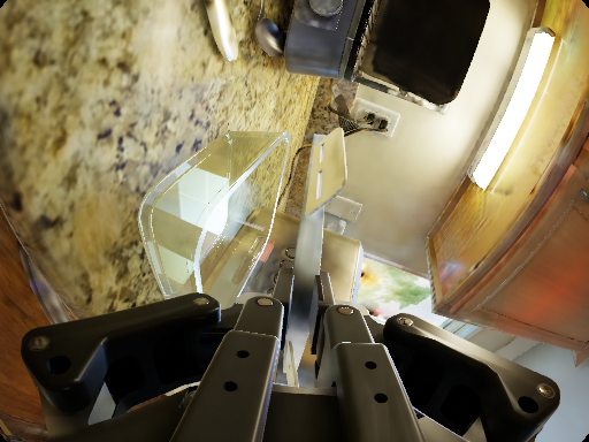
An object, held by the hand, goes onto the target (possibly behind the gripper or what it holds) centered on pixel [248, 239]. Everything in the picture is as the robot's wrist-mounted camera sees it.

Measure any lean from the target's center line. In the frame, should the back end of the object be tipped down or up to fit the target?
down
